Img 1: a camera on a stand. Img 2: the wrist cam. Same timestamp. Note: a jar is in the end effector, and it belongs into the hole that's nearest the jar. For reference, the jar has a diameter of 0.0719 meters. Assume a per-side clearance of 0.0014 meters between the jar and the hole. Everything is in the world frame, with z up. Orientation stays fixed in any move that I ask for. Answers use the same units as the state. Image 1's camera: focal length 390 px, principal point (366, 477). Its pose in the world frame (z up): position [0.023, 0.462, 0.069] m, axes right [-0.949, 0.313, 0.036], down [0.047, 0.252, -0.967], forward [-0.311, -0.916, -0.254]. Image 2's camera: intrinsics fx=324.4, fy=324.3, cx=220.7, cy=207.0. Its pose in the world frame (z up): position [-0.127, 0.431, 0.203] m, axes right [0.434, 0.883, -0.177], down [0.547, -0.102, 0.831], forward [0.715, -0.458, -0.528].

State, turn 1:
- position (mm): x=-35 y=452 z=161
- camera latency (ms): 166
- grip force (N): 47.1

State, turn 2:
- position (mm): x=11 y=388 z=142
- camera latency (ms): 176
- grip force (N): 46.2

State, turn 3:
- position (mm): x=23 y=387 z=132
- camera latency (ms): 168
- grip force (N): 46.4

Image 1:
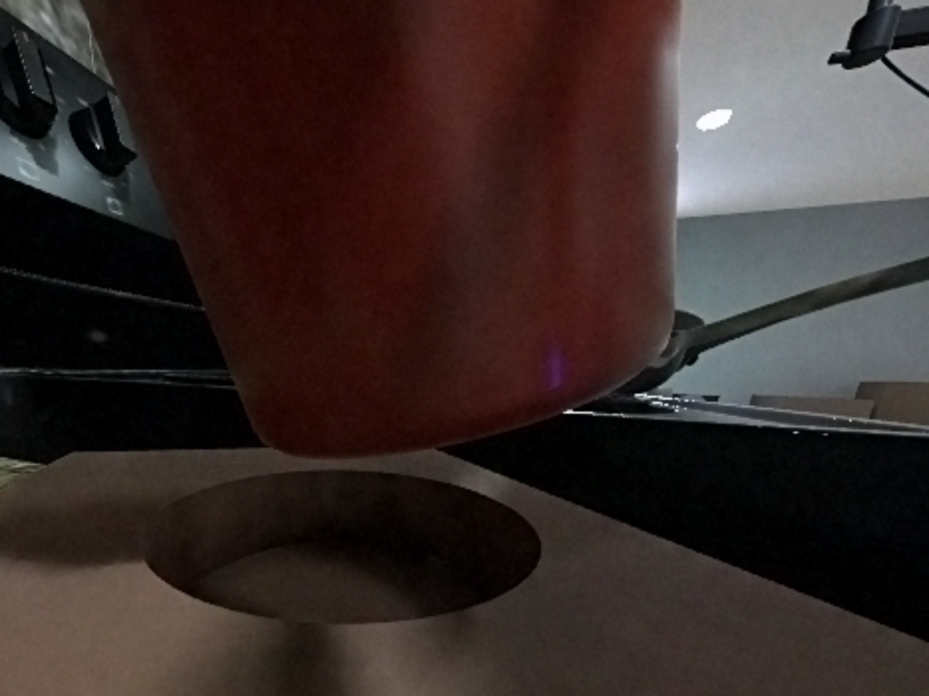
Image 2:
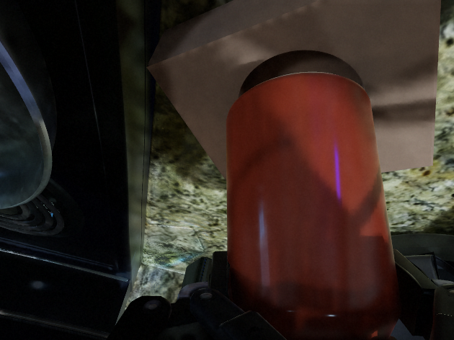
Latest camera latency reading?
168 ms
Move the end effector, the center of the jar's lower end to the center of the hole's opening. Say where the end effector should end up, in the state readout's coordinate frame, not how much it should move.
x=40 y=383 z=106
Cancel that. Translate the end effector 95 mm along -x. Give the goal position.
x=-72 y=387 z=132
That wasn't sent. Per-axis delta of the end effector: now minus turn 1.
x=58 y=-65 z=-29
